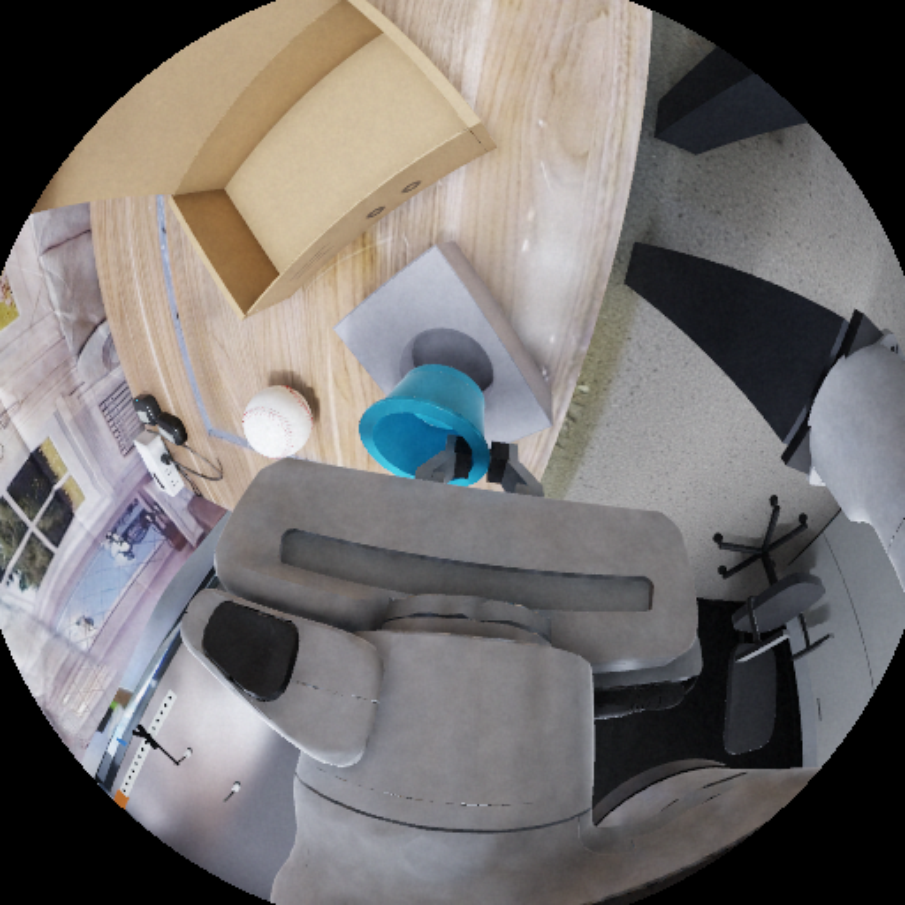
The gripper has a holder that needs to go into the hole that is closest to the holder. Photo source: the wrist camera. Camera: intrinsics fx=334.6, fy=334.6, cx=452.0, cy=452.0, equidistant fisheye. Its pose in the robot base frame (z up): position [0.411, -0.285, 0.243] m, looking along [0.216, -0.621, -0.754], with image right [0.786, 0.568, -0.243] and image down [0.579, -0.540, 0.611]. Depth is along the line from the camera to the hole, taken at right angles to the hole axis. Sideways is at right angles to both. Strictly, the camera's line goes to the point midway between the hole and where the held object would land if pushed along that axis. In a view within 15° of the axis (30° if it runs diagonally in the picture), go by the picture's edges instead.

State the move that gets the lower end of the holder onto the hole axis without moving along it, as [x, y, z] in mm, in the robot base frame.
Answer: [-7.2, 4.4, 0.0]
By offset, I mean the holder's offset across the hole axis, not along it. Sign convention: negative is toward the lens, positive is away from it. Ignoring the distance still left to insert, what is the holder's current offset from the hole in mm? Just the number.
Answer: 5
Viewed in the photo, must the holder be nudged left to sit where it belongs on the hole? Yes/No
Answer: Yes
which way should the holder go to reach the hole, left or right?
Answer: left
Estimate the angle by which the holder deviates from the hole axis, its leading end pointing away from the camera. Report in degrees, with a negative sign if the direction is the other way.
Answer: -12
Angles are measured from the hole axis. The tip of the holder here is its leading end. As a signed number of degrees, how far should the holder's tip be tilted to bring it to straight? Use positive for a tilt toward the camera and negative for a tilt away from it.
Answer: -12°
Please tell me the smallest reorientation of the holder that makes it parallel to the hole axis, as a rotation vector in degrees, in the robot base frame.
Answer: [-11, -7, 0]
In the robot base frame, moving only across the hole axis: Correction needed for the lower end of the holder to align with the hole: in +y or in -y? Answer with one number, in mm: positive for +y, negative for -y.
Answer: 4
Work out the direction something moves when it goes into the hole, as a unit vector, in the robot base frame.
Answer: [0.00, 0.00, -1.00]
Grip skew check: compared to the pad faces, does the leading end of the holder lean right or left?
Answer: right
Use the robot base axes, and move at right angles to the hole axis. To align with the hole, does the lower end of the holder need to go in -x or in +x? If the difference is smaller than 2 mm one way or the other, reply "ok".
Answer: -x
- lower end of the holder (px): [442, 398]
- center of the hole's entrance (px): [445, 374]
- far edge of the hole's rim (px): [425, 408]
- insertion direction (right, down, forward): [0.24, -0.61, 0.75]
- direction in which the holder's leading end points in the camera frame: [0.25, -0.77, 0.59]
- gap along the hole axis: 20 mm
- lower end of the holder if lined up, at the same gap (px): [436, 387]
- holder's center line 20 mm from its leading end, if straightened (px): [432, 415]
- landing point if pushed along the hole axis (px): [449, 385]
